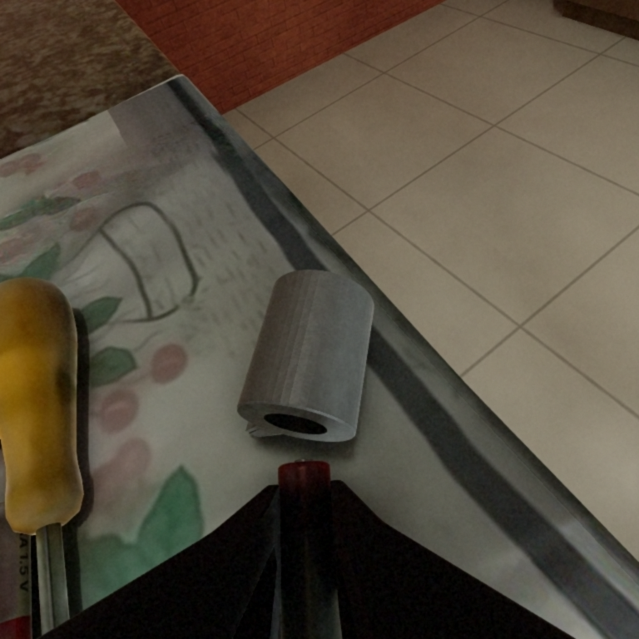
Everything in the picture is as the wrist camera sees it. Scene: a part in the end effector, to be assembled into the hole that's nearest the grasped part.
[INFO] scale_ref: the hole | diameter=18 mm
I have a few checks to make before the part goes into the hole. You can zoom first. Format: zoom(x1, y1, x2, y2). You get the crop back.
zoom(160, 249, 550, 639)
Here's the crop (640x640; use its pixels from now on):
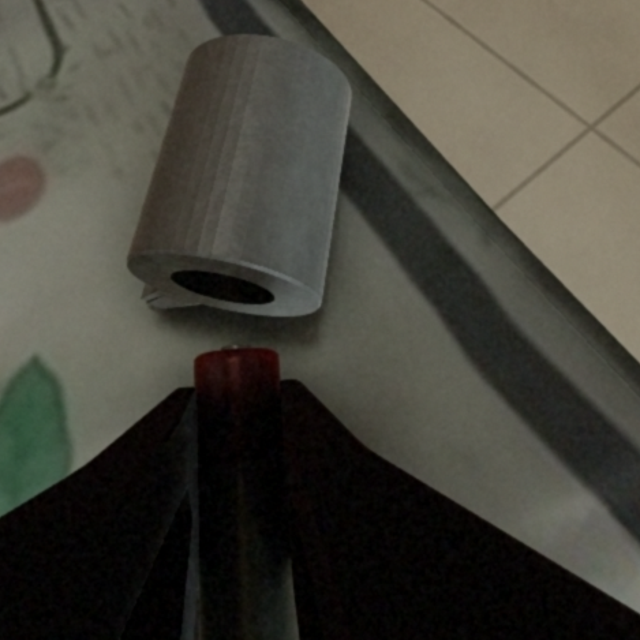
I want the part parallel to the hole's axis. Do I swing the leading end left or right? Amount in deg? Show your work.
Leading end at [236, 345]
30 mm back along its center line: [247, 566]
If it were straight, that would be at [191, 563]
The difference has a component of 55.2 px right
At about 7.02 px/mm, that's 55.2 / 7.02 = 7.9 mm
Its rear end leans asin(7.9 / 30) = 15° that way, so its leading end points left
Answer: 15 degrees right
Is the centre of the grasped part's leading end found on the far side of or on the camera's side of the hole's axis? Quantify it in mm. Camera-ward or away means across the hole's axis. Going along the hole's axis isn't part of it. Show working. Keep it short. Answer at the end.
Leading end at [236, 345], hole at [222, 288]
Gap along the axis ≈ 8.3 mm
Pushed straight in, it lands at [246, 296]
Its miss has a component of 2.5 px away from the camera
Scale that way ≈ 1.38 px/mm
Offset = 2.5 / 1.38 = 1.8 mm
Answer: 1.8 mm to the far side
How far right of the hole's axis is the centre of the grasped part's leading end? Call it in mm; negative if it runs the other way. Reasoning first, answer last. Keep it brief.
Leading end at [236, 345], hole at [222, 288]
Gap along the axis ≈ 8.3 mm
Pushed straight in, it lands at [246, 296]
Its miss has a component of 24.9 px right
Scale that way ≈ 5.88 px/mm
Offset = 24.9 / 5.88 = 4.2 mm
Answer: 4.2
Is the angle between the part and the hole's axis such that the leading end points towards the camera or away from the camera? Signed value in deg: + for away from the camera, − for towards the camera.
-1
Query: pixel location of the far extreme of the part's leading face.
[234, 351]
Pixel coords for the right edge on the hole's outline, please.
[274, 299]
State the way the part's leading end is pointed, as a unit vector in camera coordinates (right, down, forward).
[-0.07, -0.89, 0.46]
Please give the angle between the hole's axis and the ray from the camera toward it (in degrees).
77
